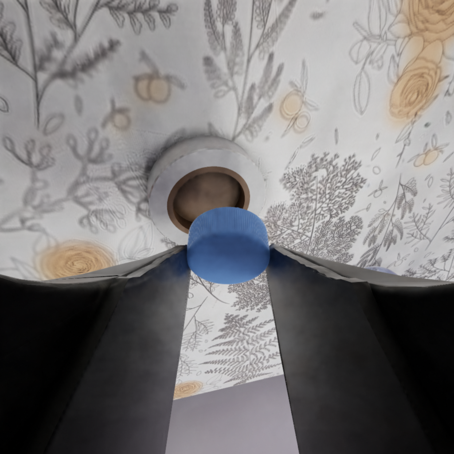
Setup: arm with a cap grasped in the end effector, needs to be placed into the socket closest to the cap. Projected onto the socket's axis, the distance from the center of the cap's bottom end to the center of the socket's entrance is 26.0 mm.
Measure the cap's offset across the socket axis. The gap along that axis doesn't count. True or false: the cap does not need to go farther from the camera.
False
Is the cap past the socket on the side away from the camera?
No
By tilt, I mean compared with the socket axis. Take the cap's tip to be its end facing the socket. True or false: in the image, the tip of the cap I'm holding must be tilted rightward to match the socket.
False
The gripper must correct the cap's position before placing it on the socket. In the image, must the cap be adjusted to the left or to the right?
To the left
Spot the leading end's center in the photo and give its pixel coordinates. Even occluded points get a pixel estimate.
(227, 235)
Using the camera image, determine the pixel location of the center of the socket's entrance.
(209, 204)
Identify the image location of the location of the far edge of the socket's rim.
(219, 230)
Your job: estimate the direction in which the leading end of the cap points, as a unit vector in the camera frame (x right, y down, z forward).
[-0.01, -0.71, 0.71]
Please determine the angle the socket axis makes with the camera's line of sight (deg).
37
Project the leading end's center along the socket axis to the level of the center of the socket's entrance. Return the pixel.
(214, 201)
